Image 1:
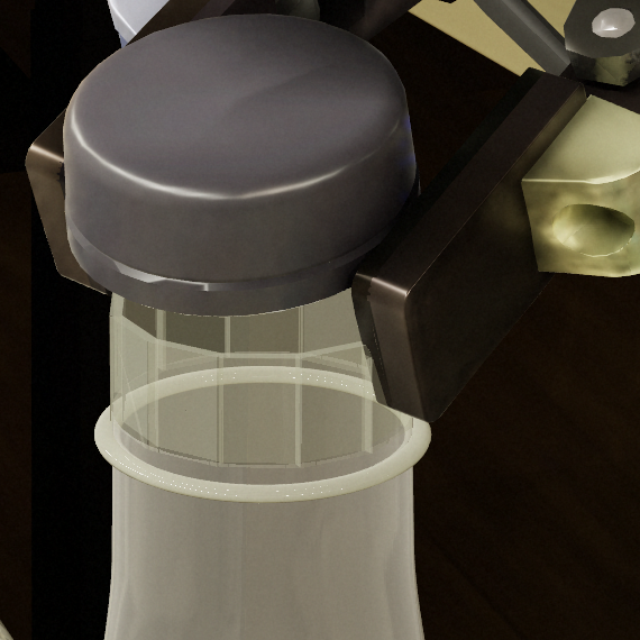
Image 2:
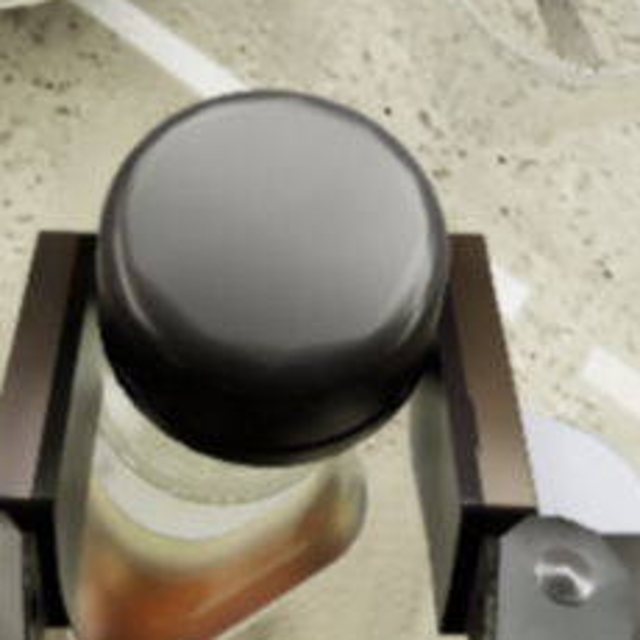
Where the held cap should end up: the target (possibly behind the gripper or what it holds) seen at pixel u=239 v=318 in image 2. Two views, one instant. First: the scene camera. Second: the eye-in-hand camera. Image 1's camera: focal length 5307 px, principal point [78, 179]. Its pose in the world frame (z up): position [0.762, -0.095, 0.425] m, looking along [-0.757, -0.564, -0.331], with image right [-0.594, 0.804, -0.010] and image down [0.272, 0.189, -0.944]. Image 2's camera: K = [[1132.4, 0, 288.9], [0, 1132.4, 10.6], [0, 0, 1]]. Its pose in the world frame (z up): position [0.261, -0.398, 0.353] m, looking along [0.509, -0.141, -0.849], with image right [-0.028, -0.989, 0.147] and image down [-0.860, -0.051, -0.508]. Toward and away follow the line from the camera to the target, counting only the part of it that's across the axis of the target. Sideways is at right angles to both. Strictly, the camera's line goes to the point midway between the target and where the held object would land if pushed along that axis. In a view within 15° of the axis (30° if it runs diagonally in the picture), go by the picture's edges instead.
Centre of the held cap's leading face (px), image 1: [245, 216]
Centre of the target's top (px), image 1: [261, 303]
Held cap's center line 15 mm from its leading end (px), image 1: [235, 103]
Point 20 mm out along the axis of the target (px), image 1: [261, 135]
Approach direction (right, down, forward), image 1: [0.01, 0.94, 0.33]
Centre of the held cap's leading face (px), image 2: [266, 295]
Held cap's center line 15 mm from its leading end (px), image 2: [273, 223]
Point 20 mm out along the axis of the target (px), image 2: [259, 268]
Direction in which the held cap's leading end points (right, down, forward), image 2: [-0.06, 0.70, 0.71]
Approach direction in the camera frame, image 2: [-0.15, 0.51, 0.85]
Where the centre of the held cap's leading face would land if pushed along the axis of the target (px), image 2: [256, 318]
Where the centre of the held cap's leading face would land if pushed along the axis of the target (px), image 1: [245, 299]
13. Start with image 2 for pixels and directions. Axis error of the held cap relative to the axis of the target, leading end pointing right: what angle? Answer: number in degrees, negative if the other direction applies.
+9
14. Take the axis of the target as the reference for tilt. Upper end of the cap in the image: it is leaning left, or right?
left
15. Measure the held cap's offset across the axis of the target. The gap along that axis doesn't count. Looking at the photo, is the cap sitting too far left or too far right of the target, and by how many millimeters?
Too far right, 2.0 mm
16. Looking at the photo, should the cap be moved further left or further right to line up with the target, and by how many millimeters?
Further left, 2.0 mm
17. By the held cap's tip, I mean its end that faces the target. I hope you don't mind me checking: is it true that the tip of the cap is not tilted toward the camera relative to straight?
No
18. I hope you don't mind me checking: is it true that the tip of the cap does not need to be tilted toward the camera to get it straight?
Yes
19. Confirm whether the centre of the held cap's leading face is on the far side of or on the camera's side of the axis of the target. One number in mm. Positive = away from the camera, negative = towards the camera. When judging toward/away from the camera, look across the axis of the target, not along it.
+0.9
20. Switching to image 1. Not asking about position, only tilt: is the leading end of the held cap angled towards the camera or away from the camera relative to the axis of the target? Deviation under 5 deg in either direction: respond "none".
Away
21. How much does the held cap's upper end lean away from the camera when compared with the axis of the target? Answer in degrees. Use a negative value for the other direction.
-14
